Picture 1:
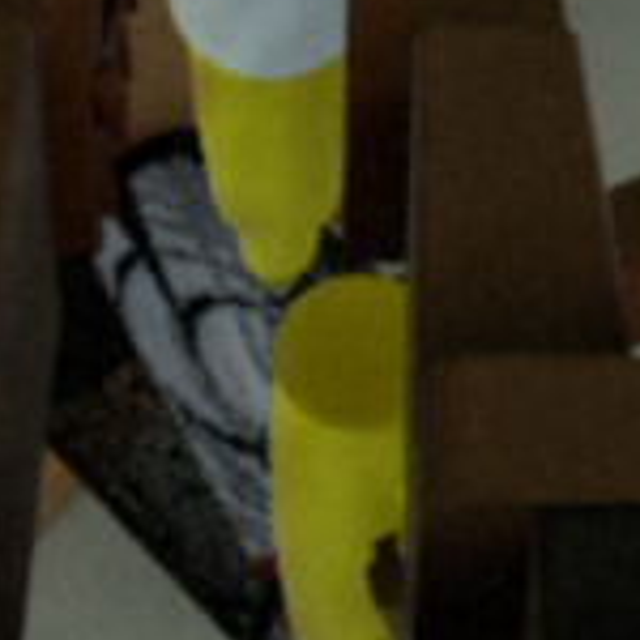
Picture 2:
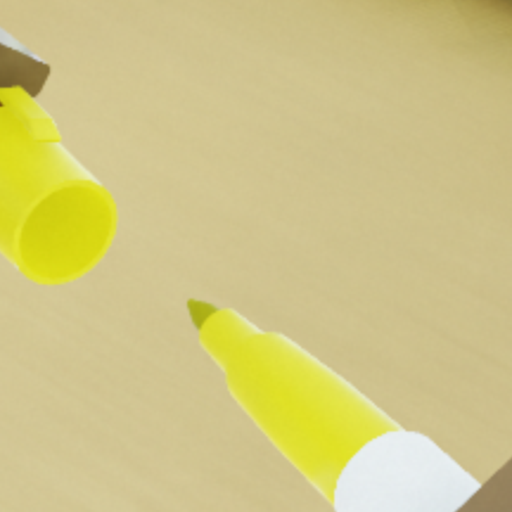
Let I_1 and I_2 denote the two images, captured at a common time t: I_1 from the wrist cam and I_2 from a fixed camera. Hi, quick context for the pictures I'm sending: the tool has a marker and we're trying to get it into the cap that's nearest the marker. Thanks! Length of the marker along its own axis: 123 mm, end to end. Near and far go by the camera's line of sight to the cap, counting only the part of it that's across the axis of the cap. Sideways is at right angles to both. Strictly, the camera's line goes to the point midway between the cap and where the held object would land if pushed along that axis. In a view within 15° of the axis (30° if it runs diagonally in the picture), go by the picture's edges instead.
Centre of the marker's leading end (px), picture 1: [278, 288]
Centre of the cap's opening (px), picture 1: [361, 352]
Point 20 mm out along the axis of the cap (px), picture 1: [366, 217]
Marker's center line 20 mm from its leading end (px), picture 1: [274, 139]
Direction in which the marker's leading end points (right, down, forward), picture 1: [-0.05, 0.61, 0.79]
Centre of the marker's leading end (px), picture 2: [190, 302]
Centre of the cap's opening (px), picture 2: [65, 232]
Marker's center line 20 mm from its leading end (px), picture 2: [292, 396]
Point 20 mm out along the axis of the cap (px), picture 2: [156, 320]
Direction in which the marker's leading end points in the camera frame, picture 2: [-0.54, -0.52, 0.66]
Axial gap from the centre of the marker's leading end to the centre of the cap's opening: 16 mm
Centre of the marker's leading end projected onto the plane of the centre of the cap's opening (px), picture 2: [117, 233]
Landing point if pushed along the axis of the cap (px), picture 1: [279, 393]
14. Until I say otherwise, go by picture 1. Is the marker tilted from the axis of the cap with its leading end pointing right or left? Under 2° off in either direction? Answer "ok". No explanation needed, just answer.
ok
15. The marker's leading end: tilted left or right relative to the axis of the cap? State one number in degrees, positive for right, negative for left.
0
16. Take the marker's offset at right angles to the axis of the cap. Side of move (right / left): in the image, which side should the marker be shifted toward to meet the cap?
Right
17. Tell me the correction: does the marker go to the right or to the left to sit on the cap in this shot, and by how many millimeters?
To the right, 6 millimeters
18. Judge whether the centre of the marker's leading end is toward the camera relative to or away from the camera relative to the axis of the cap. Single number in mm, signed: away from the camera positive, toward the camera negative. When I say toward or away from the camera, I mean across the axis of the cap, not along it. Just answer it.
-3
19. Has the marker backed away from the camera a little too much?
No
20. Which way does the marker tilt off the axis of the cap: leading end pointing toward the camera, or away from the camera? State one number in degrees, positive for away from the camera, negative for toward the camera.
0
